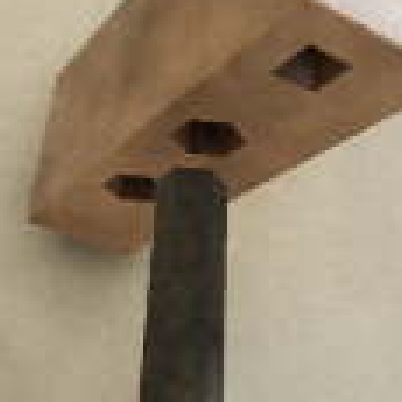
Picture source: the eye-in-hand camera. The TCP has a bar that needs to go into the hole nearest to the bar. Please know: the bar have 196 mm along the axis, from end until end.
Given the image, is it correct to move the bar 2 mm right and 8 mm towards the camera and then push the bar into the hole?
Not yet. That move goes the wrong way. Shift the bar 2 mm right and 8 mm away from the camera. Then push it straight in.
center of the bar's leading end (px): [192, 182]
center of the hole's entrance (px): [208, 139]
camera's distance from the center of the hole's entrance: 10.9 cm
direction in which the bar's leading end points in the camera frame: [0.10, -0.81, 0.57]
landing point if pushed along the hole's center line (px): [197, 111]
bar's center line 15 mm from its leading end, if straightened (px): [186, 284]
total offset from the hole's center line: 8 mm
